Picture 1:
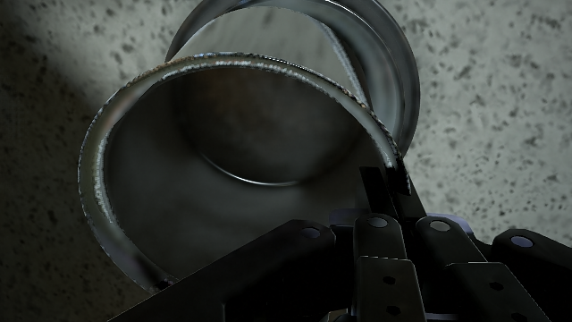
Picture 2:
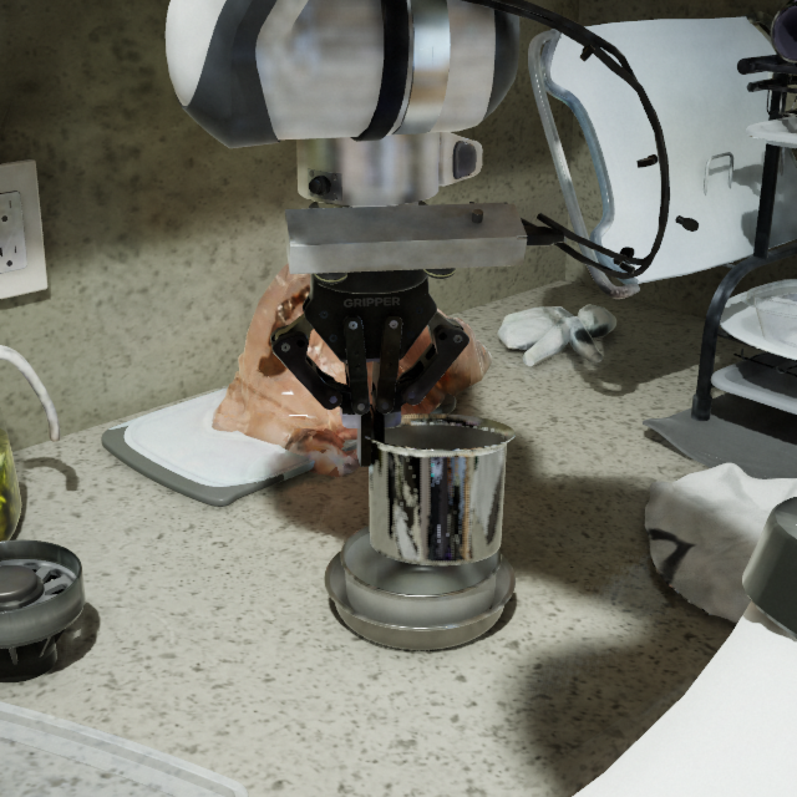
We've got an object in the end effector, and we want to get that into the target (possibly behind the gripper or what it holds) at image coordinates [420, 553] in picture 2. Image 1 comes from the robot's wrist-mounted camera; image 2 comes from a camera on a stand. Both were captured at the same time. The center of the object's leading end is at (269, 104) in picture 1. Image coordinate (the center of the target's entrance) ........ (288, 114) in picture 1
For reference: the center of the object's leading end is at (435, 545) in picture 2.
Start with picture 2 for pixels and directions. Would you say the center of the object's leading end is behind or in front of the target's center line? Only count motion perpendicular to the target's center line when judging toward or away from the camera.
in front
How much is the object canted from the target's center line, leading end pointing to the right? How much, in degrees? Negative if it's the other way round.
0
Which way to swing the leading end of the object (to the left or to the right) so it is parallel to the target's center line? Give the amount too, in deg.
0°
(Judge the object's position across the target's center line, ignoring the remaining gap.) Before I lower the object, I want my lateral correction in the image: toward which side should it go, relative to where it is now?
The left.
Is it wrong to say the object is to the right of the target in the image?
No
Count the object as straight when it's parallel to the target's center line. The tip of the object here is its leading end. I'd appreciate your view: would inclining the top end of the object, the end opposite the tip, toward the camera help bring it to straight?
Yes
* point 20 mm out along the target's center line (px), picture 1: (287, 127)
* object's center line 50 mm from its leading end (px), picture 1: (254, 162)
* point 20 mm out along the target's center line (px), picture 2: (421, 527)
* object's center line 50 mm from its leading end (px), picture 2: (436, 474)
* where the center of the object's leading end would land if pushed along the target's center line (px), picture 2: (434, 557)
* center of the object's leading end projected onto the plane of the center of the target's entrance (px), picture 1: (270, 99)
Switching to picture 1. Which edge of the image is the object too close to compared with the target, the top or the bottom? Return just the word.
top
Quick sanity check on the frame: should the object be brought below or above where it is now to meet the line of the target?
Below
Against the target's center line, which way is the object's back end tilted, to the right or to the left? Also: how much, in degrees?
left, 3°
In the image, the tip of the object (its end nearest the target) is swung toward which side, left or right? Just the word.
right
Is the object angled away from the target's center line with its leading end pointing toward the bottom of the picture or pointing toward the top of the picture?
up
